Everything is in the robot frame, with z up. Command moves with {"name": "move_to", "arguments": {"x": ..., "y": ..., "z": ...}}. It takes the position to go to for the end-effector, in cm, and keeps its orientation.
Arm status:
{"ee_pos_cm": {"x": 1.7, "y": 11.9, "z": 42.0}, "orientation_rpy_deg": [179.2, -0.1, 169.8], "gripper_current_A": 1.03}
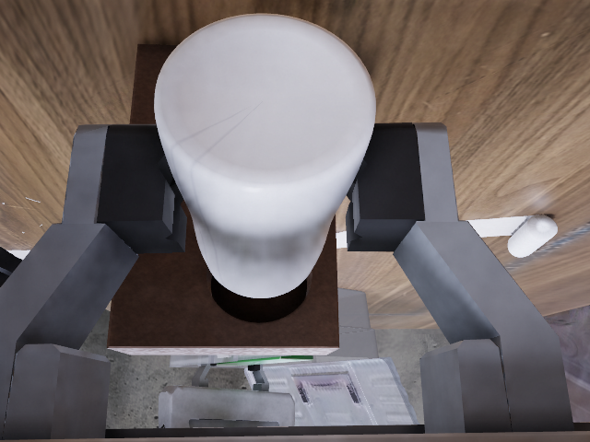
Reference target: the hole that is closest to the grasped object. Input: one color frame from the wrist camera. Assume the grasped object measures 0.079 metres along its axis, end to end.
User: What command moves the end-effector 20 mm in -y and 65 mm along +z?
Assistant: {"name": "move_to", "arguments": {"x": 1.7, "y": 9.9, "z": 48.5}}
